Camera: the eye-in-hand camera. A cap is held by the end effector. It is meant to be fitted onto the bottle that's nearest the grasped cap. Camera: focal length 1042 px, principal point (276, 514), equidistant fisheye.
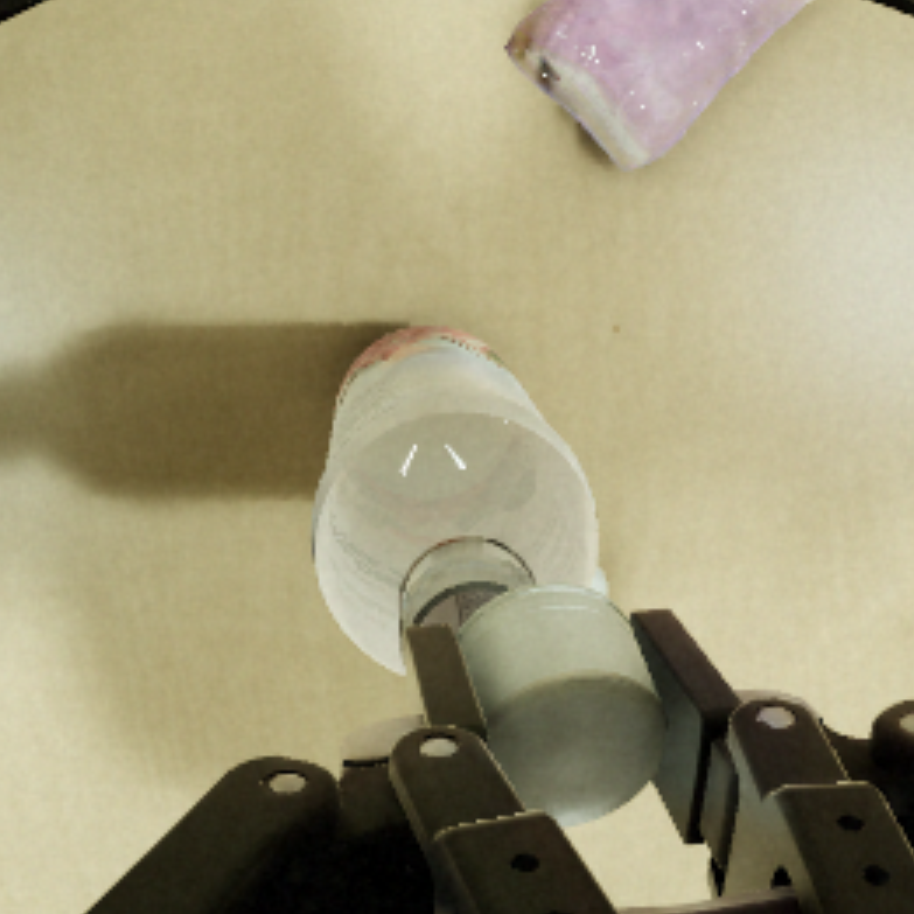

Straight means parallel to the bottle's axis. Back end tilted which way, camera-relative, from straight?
Away from the camera.
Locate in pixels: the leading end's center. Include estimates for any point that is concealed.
(540, 663)
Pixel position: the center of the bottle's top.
(477, 648)
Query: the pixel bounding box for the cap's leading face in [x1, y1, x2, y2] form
[443, 580, 634, 738]
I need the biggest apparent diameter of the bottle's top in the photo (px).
146
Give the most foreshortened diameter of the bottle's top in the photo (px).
131
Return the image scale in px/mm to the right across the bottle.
5.8
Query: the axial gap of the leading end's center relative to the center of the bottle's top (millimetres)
9.8
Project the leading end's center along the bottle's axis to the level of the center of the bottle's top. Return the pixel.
(532, 639)
